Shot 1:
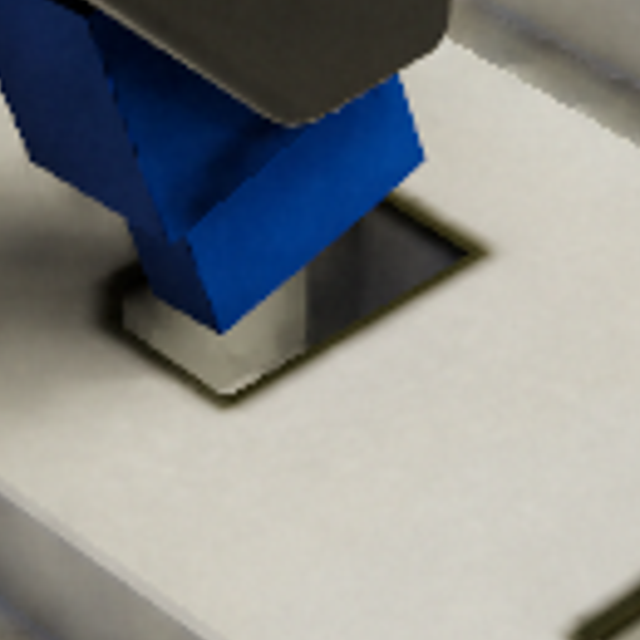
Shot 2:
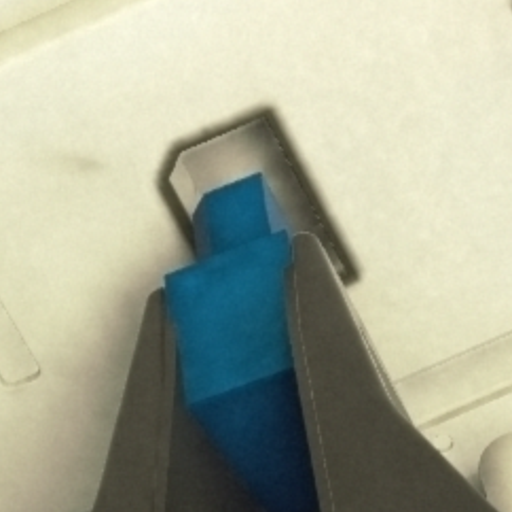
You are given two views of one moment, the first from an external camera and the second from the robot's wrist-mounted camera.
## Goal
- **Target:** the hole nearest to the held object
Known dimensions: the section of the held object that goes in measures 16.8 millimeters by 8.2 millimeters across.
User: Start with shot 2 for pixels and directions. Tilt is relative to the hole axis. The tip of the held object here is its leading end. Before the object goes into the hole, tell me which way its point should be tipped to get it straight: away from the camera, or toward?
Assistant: Away

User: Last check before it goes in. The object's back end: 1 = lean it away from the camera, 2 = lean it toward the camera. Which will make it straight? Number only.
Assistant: 2

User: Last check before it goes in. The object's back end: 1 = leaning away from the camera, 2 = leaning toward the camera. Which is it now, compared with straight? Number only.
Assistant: 1

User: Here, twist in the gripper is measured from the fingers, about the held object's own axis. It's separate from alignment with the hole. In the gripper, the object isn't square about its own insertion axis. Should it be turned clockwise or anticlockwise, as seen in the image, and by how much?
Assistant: anticlockwise, 2°

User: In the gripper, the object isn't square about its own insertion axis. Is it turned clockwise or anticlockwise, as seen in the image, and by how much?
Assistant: clockwise, 2°
